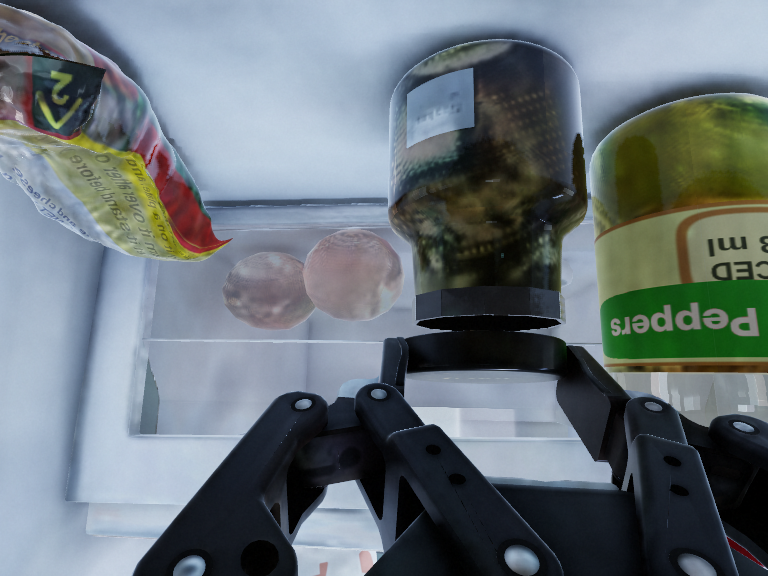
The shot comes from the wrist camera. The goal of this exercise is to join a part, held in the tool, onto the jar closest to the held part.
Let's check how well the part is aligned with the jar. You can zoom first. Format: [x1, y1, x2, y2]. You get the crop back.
[340, 170, 660, 490]
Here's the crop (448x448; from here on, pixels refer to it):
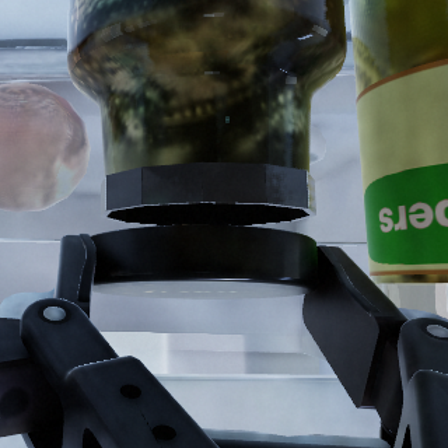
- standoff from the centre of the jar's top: 7 mm
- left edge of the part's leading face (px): [82, 244]
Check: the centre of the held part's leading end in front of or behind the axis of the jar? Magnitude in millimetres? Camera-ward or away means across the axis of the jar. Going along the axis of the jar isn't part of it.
Hard to tell from this view: somewhere between 2 mm in front and 11 mm behind. I'd look again from closer, or from another side.
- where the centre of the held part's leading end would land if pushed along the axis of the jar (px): [193, 219]
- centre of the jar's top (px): [204, 216]
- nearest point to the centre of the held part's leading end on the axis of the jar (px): [205, 242]
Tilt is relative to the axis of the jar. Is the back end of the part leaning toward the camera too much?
Yes
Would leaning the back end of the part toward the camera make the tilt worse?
Yes
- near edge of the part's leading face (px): [192, 224]
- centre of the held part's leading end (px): [194, 244]
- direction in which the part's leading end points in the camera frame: [0.03, -0.96, 0.27]
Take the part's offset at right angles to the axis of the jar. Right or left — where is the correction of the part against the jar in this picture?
Right
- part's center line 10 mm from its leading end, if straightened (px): [195, 283]
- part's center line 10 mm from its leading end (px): [195, 283]
